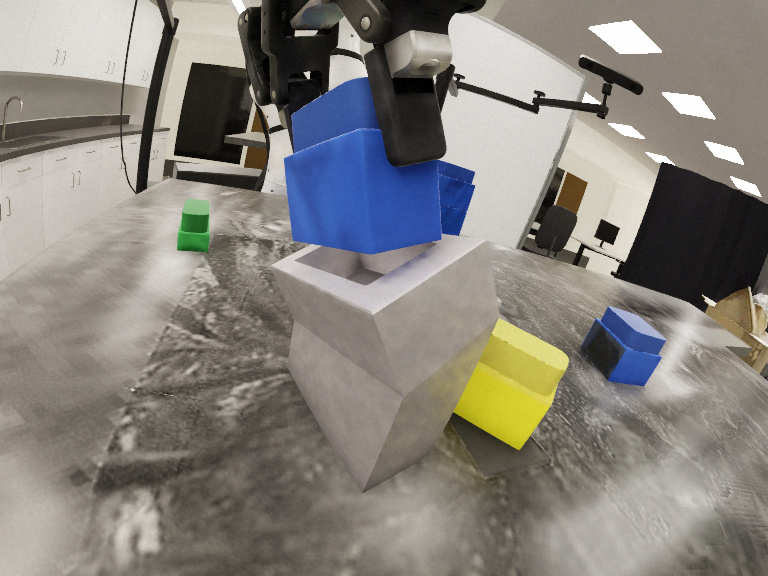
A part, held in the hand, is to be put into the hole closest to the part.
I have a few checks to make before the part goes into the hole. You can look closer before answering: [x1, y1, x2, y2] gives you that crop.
[200, 30, 550, 380]
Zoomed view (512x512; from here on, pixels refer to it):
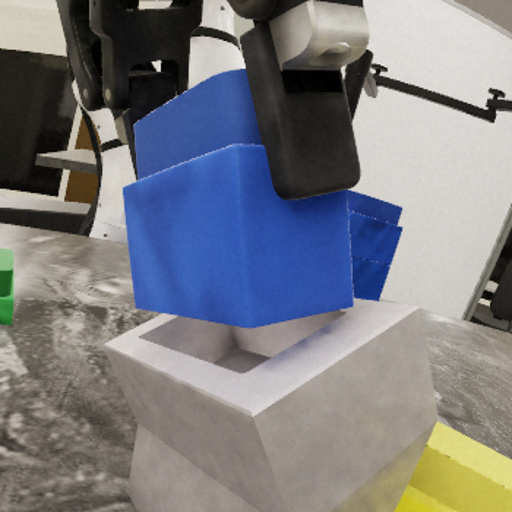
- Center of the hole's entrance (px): (228, 325)
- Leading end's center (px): (231, 306)
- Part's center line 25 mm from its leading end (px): (222, 214)
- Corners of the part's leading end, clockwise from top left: (134, 308), (219, 292), (356, 306), (249, 329)
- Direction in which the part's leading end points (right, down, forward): [0.08, 0.96, 0.28]
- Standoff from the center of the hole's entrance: 6.7 mm
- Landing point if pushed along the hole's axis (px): (238, 328)
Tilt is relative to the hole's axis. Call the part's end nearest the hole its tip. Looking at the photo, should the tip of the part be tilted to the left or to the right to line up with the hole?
To the right.
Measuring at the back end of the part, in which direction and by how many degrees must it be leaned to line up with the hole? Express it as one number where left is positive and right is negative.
+14°
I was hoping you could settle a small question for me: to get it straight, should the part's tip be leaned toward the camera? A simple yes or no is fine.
No
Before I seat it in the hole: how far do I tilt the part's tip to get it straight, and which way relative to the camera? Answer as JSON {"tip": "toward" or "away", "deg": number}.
{"tip": "away", "deg": 7}
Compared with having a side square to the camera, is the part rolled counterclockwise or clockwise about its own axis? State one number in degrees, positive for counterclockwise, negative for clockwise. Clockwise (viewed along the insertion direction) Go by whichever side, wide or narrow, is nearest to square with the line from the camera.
32
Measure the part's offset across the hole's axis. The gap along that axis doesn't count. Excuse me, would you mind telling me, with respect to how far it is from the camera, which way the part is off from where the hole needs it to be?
Too near the camera
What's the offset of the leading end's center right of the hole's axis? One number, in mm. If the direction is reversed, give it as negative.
2.5
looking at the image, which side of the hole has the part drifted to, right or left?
right
